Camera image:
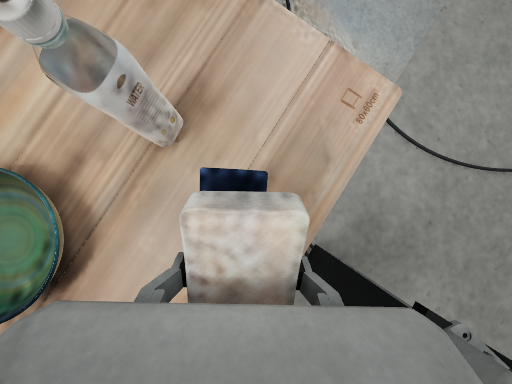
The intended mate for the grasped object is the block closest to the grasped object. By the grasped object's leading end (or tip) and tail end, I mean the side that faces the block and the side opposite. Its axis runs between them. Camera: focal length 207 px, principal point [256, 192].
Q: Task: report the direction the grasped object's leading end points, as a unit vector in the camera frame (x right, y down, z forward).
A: [-0.04, -0.43, 0.90]
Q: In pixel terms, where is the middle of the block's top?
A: [232, 238]
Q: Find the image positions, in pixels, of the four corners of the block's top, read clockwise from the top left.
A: [199, 167], [268, 169], [264, 308], [194, 308]
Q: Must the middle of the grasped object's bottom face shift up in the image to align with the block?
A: yes
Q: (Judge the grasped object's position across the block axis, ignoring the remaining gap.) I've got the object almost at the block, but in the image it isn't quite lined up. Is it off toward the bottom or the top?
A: bottom
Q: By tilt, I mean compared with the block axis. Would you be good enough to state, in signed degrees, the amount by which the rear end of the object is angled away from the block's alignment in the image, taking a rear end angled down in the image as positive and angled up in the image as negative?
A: +26°
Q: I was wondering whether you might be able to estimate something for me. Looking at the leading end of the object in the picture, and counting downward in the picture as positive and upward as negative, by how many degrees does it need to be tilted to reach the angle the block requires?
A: +26°
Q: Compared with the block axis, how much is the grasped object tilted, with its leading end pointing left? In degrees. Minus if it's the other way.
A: -1
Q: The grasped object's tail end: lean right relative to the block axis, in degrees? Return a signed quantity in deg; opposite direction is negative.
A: -1
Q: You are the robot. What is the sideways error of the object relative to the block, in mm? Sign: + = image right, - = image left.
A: +9.7 mm
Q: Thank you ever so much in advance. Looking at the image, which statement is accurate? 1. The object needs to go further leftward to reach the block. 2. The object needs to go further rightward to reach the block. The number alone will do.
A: 1
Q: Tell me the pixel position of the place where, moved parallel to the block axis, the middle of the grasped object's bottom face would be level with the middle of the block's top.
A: [242, 249]
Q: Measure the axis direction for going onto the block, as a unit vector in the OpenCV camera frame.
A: [-0.06, 0.02, 1.00]
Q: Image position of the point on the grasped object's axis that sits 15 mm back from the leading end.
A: [242, 274]
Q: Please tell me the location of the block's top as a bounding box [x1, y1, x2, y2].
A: [194, 167, 268, 308]
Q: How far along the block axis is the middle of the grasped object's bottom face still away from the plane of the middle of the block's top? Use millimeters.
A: Hard to tell when looking along the axis: roughly 24 to 44 mm. A look from the side would settle it.
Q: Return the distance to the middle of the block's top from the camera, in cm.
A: 19.4 cm
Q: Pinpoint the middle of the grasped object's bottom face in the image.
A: [242, 259]
